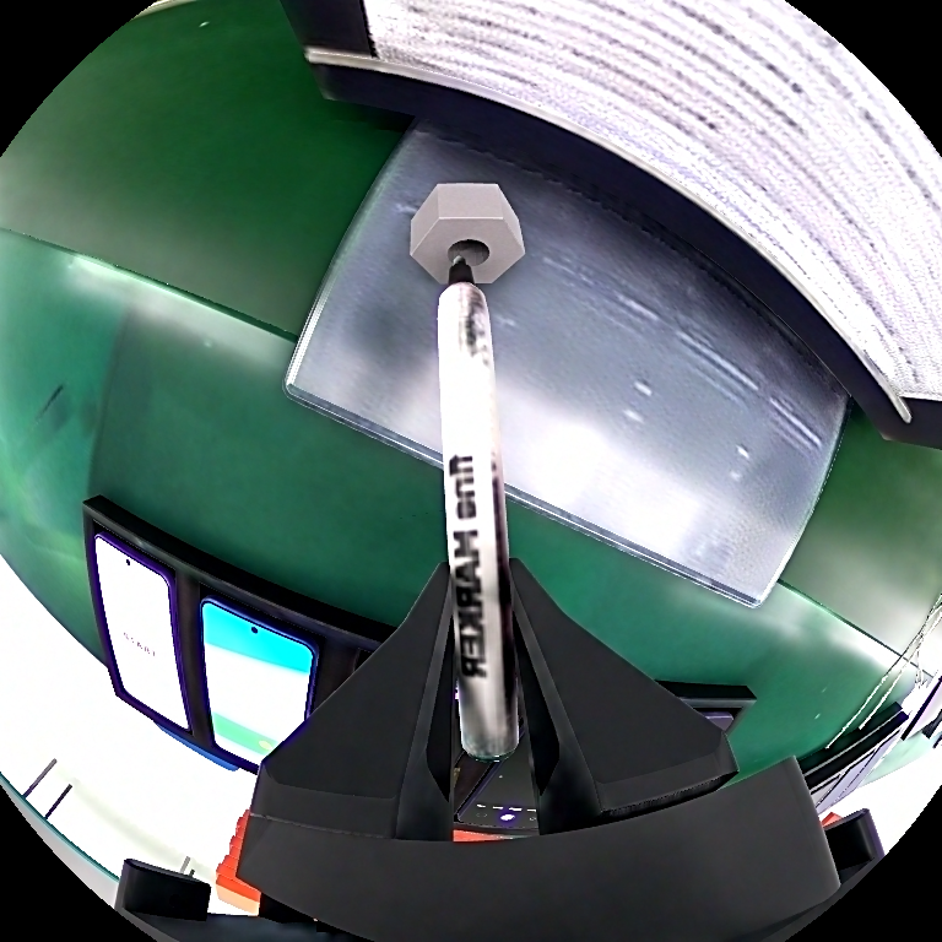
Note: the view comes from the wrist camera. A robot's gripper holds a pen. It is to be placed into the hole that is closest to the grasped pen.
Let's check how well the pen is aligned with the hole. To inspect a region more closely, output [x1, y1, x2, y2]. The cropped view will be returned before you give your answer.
[380, 240, 510, 370]
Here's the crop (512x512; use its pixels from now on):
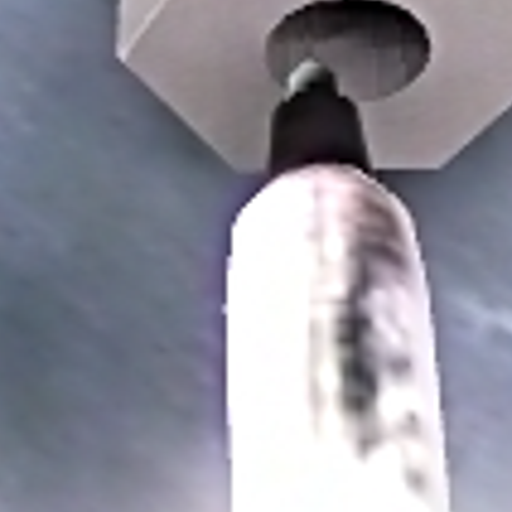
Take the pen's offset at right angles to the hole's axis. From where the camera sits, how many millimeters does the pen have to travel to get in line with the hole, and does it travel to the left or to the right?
3 mm, to the right
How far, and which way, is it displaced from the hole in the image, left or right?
3 mm left
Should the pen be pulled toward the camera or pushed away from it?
pushed
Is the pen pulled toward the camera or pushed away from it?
pulled
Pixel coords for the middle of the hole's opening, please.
(347, 52)
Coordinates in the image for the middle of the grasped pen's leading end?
(312, 66)
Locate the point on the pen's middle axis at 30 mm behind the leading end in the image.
(330, 339)
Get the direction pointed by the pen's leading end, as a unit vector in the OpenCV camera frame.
[-0.06, -0.98, 0.18]
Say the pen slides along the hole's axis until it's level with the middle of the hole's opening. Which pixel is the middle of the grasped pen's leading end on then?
(310, 42)
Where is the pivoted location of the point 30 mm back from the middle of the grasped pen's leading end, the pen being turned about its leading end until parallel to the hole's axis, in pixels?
(330, 337)
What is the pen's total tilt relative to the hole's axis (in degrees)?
1°
